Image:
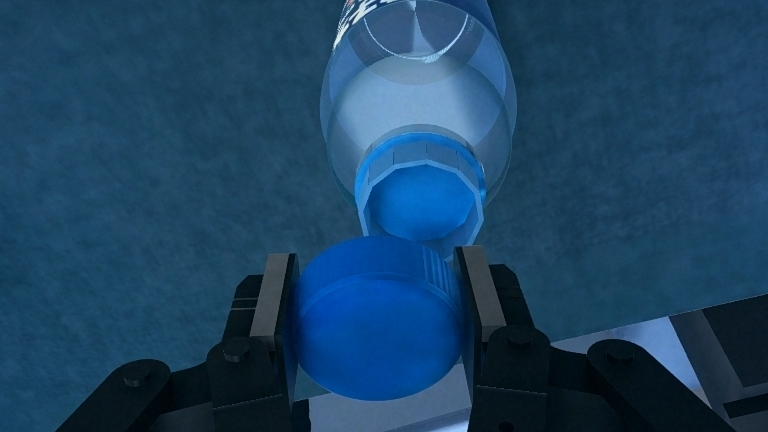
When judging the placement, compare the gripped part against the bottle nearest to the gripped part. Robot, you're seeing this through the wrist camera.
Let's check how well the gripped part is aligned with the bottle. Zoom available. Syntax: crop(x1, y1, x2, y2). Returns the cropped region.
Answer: crop(200, 92, 540, 432)
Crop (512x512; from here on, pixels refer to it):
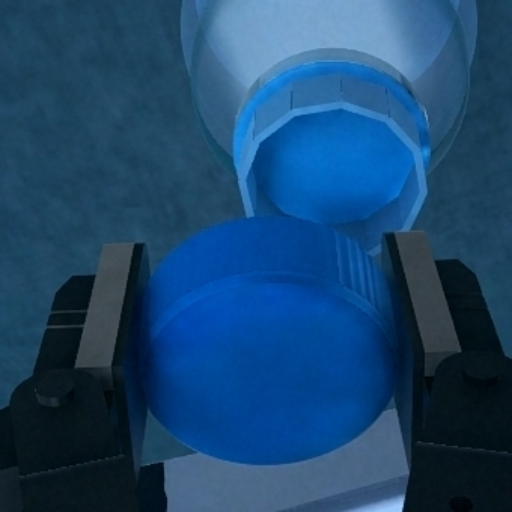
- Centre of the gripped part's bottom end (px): [267, 314]
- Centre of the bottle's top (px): [332, 186]
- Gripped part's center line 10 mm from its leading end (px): [269, 358]
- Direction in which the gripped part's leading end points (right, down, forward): [-0.04, -0.58, 0.81]
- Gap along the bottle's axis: 33 mm
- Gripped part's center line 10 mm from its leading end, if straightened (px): [265, 353]
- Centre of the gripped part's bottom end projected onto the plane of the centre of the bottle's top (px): [271, 208]
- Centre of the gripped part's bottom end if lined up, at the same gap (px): [337, 290]
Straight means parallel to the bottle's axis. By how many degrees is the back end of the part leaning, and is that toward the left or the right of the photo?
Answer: 3.2°, toward the right.
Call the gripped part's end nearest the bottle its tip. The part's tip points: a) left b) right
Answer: a
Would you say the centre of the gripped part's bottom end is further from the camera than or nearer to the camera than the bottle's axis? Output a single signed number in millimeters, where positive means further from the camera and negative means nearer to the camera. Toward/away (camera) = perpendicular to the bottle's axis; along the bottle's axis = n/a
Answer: 5
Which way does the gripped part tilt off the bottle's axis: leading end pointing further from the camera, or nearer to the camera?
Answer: Nearer
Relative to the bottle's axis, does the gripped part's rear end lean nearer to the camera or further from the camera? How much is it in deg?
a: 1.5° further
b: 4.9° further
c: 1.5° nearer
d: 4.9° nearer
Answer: b
